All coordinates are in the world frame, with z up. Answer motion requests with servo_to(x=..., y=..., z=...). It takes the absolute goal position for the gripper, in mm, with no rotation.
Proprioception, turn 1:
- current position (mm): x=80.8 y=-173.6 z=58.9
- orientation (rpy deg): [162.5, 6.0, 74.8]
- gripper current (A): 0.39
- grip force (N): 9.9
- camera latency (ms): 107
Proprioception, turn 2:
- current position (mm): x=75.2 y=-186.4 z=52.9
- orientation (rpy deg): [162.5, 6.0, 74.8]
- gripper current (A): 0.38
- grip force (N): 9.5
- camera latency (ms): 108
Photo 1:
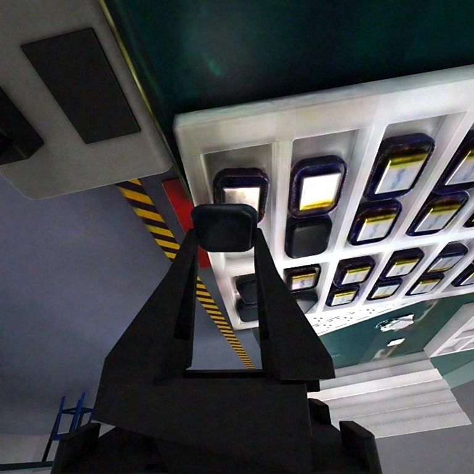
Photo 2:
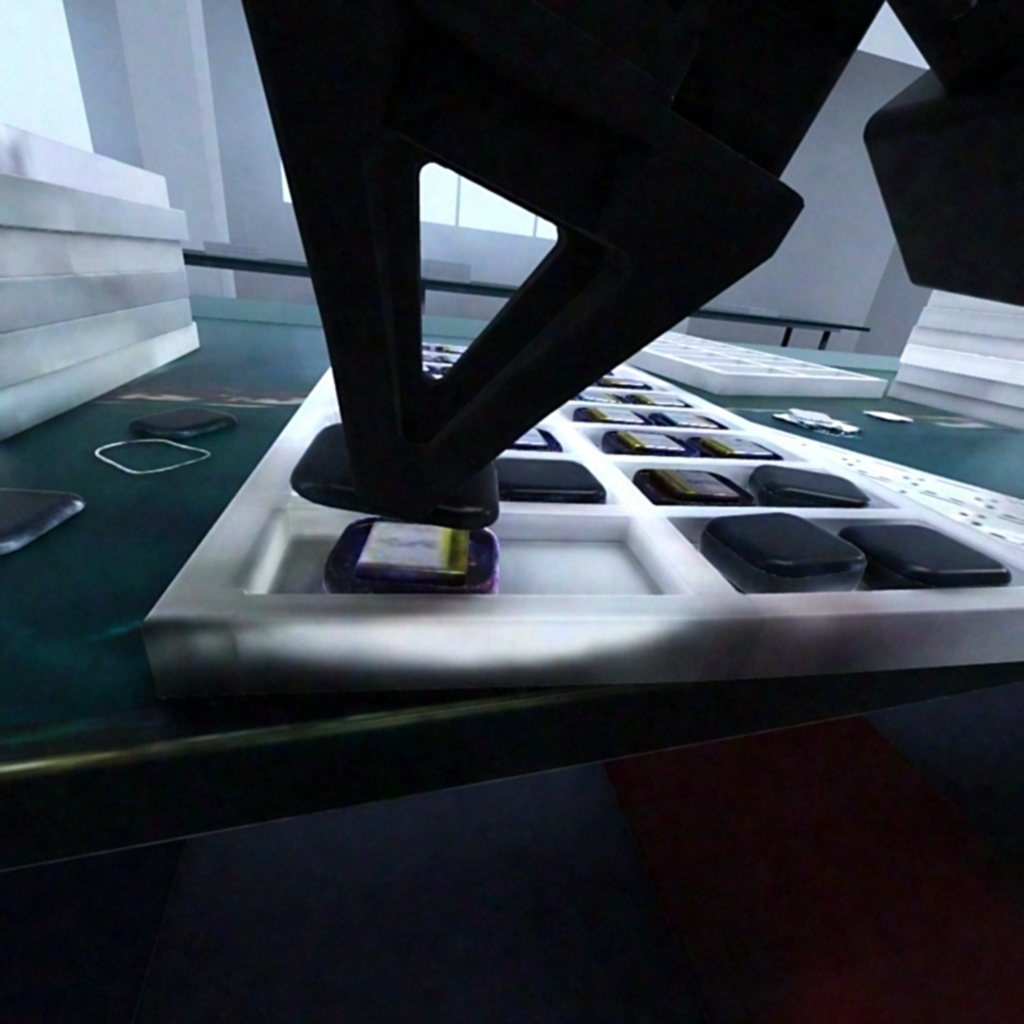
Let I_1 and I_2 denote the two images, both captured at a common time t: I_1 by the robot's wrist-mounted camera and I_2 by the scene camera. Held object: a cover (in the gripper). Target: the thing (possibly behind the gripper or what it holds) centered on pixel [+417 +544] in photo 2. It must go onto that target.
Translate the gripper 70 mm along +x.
servo_to(x=145.2, y=-186.4, z=52.9)
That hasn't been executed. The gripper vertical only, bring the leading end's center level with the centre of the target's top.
servo_to(x=75.2, y=-186.4, z=26.8)
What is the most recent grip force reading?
9.5 N
